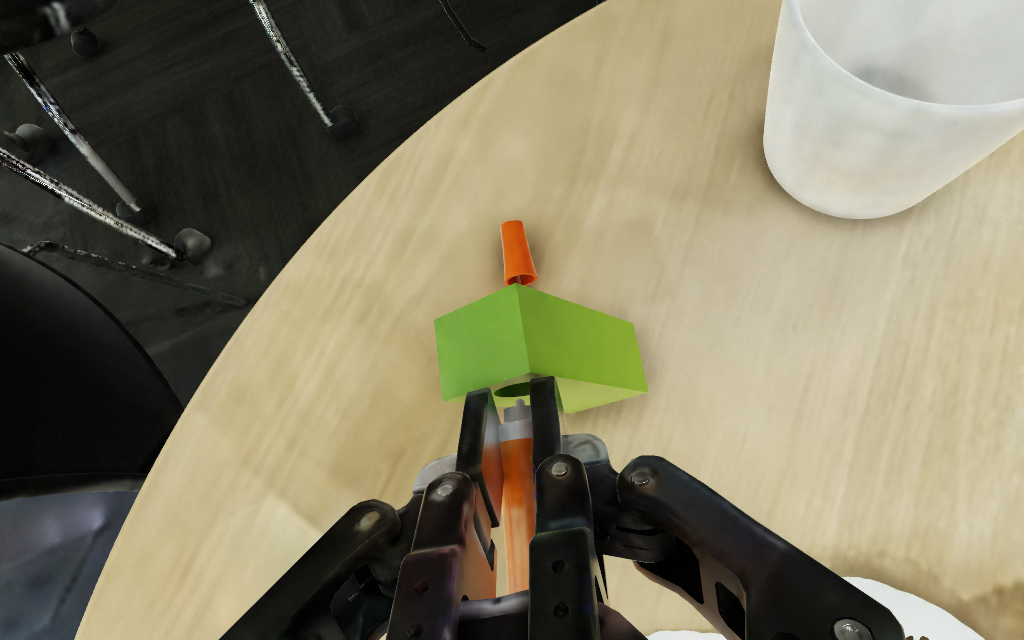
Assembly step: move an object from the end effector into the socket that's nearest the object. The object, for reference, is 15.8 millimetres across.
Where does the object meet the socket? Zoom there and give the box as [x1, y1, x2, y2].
[430, 330, 650, 550]
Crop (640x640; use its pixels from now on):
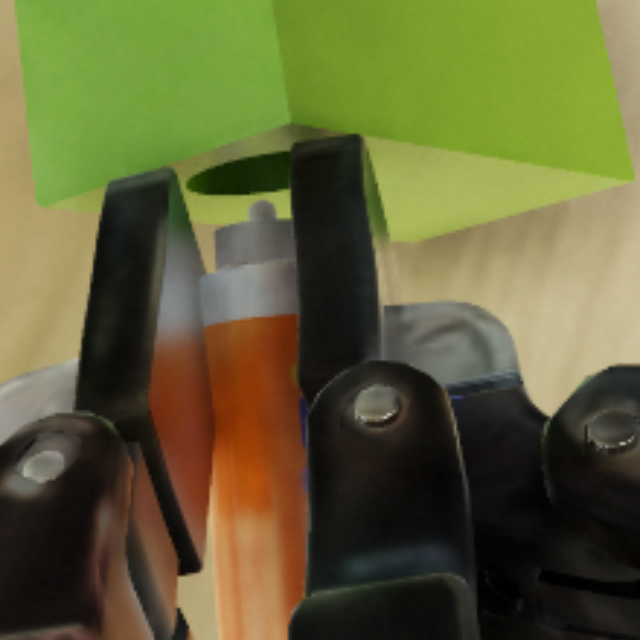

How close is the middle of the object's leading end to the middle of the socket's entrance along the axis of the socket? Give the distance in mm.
3.8 mm

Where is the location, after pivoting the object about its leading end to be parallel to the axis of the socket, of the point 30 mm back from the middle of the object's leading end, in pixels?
[304, 486]

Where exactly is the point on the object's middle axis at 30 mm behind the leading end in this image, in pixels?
[285, 488]

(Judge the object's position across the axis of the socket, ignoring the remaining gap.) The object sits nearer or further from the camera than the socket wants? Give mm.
Nearer, 5.1 mm.

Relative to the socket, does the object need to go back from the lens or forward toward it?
Back from the lens, 5.1 mm.

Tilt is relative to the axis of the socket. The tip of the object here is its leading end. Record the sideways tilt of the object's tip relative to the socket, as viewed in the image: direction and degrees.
Right, 4°

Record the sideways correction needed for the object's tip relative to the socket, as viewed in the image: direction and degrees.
Left, 4°

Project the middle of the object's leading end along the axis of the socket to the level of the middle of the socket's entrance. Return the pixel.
[256, 165]

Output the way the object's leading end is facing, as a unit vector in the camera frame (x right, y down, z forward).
[-0.08, -0.94, 0.32]

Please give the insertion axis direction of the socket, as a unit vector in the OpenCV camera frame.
[-0.14, -0.93, 0.33]

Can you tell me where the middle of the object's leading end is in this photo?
[261, 199]

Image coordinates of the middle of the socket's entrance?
[273, 173]

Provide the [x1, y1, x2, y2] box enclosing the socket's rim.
[185, 149, 360, 195]

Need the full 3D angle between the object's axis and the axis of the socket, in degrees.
4°

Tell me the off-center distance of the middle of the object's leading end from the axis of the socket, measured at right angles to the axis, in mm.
5.4 mm
